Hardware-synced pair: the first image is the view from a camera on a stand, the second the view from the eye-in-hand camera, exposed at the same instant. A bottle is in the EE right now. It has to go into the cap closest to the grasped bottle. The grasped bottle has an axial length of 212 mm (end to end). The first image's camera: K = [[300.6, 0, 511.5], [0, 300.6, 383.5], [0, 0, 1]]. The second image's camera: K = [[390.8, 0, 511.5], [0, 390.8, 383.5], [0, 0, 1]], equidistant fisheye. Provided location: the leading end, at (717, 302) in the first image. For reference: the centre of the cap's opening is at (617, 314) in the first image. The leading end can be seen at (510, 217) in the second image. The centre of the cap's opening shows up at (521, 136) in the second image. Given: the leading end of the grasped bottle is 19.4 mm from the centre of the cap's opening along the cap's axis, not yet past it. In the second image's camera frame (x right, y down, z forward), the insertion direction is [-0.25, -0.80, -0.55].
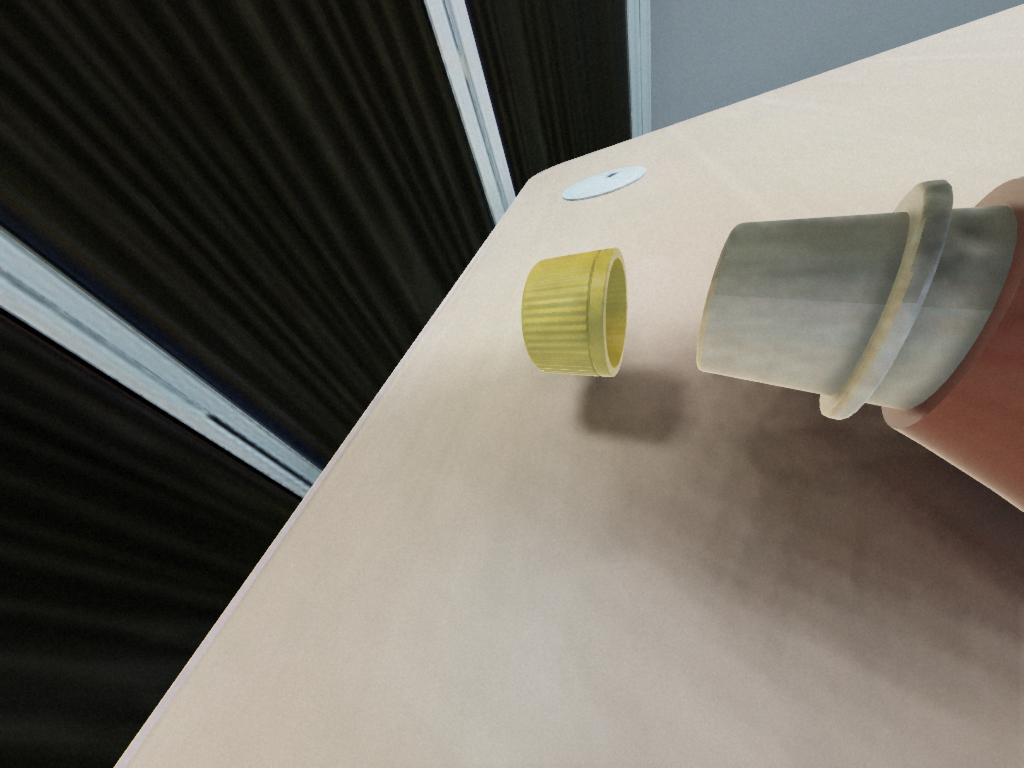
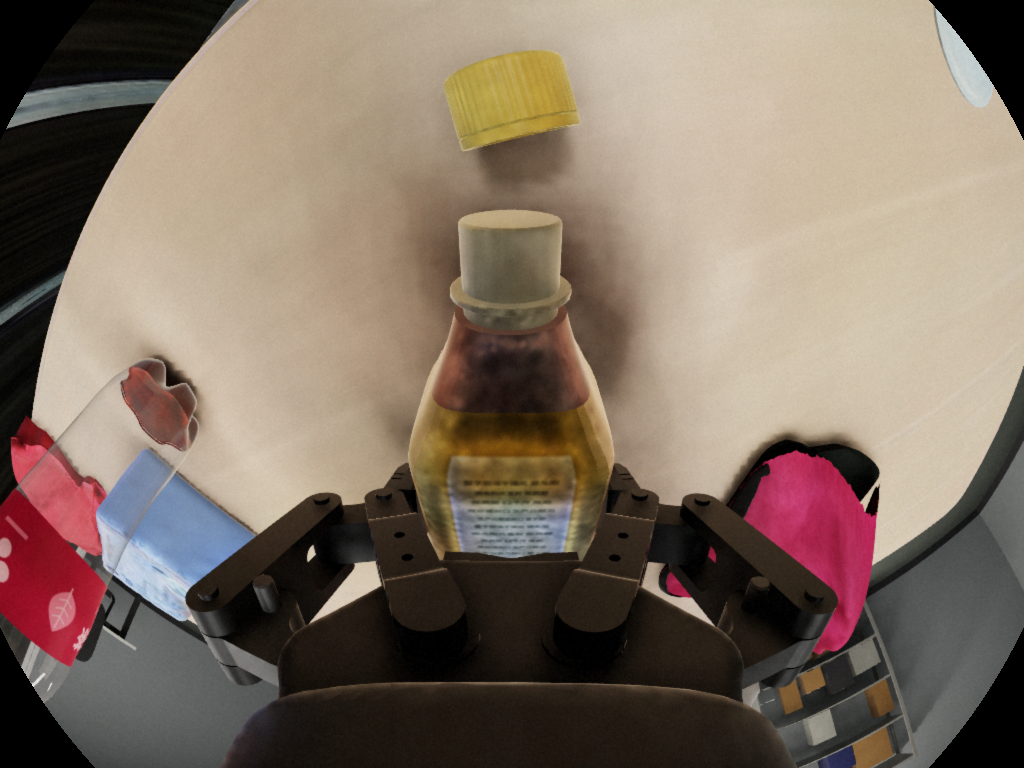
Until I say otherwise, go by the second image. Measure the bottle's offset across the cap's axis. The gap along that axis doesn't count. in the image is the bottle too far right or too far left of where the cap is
too far left
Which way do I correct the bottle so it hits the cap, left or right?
right
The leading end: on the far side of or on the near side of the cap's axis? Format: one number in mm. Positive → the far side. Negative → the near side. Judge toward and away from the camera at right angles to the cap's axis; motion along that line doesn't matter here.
-6.8
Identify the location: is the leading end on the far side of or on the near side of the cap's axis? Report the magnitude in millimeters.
6.8 mm to the near side
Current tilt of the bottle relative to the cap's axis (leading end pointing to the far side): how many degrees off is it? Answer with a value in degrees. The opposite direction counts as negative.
-1
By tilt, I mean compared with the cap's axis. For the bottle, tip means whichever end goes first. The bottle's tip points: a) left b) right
b
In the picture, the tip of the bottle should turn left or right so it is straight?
left
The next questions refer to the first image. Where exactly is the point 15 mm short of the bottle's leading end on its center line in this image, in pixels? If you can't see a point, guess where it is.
(832, 310)
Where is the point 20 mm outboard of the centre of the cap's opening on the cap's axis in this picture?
(715, 310)
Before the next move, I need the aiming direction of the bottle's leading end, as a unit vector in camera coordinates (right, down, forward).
[-0.75, -0.25, 0.61]
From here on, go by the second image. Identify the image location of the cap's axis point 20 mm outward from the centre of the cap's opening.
(540, 208)
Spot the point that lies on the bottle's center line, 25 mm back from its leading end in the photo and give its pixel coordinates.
(510, 308)
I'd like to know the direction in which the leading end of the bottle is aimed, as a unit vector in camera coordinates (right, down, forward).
[0.00, -0.81, -0.58]
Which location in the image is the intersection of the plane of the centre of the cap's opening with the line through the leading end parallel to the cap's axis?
(489, 143)
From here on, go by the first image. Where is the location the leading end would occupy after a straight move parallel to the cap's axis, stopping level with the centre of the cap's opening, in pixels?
(608, 308)
